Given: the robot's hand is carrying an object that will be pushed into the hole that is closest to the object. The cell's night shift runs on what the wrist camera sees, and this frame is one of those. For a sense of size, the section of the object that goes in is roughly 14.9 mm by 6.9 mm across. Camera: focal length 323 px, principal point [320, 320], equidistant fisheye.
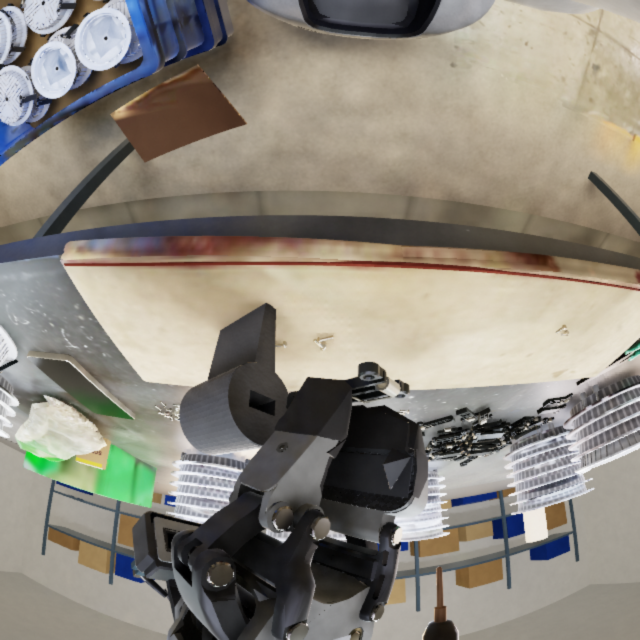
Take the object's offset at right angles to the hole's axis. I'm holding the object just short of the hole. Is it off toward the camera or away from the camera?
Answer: It's off away from the camera.

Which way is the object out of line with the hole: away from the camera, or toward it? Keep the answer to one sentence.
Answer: It is out of line away from the camera.

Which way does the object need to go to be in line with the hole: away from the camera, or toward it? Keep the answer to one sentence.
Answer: It needs to go toward the camera.

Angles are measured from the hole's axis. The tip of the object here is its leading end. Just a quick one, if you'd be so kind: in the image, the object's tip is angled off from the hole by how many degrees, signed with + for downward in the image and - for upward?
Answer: -4.8°

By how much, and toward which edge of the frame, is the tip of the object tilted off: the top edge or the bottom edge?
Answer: 4.8° toward the top edge

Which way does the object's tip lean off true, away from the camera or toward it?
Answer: Away

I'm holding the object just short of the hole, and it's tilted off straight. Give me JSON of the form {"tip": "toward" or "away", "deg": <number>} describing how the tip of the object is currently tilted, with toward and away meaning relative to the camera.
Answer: {"tip": "away", "deg": 3.6}

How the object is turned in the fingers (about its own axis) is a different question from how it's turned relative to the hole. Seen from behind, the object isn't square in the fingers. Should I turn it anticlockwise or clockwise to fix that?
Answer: clockwise

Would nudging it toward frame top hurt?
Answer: No

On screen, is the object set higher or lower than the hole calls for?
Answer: lower

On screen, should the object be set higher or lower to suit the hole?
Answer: higher
